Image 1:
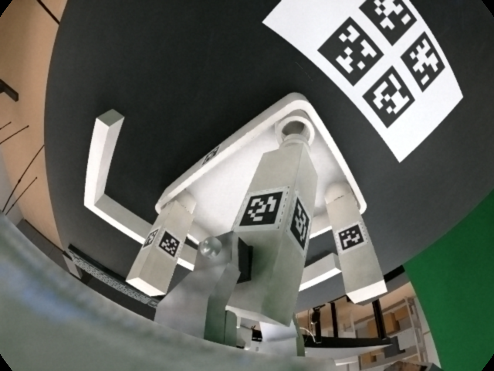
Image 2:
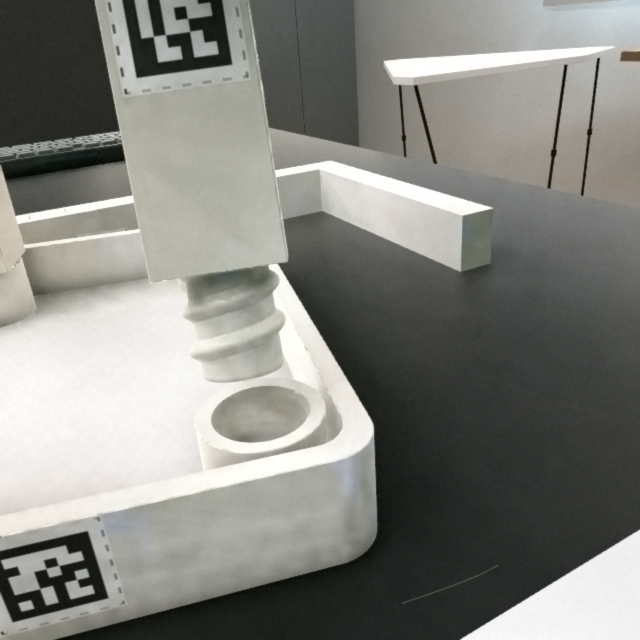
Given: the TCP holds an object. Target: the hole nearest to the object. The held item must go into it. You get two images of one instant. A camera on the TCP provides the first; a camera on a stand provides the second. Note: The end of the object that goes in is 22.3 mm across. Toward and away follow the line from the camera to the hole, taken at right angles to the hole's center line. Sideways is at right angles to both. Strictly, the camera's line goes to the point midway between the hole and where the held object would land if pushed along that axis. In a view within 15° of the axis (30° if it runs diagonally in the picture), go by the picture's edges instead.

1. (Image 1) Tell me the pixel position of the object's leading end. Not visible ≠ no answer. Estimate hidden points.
(296, 143)
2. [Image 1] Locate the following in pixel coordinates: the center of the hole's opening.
(295, 134)
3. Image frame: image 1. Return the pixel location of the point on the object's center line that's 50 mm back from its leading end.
(284, 189)
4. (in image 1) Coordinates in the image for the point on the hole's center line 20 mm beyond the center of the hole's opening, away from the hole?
(298, 144)
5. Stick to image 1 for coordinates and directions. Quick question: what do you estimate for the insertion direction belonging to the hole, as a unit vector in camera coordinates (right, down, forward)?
[0.10, -0.59, 0.80]
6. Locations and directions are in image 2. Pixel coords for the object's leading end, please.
(244, 372)
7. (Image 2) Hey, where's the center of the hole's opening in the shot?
(260, 412)
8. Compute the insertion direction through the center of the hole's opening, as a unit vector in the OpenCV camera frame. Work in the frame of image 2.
[0.07, 0.90, 0.43]
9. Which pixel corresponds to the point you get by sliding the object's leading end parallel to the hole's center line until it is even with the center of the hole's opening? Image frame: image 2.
(249, 408)
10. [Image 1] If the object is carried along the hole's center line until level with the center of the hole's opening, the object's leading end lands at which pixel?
(294, 138)
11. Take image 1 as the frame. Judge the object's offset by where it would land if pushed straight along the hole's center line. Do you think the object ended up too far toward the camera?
No
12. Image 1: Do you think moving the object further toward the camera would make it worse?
No
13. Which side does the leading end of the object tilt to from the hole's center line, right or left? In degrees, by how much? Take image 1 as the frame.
right, 16°
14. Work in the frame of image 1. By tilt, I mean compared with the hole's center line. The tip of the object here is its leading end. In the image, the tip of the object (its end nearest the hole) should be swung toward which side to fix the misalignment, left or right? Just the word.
left
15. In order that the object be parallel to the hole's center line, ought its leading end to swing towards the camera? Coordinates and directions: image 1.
no
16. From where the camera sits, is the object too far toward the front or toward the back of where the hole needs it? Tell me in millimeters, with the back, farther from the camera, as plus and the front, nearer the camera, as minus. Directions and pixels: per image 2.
+2.4 mm
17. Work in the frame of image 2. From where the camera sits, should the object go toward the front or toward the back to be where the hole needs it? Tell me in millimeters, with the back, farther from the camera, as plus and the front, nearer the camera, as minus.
-2.4 mm
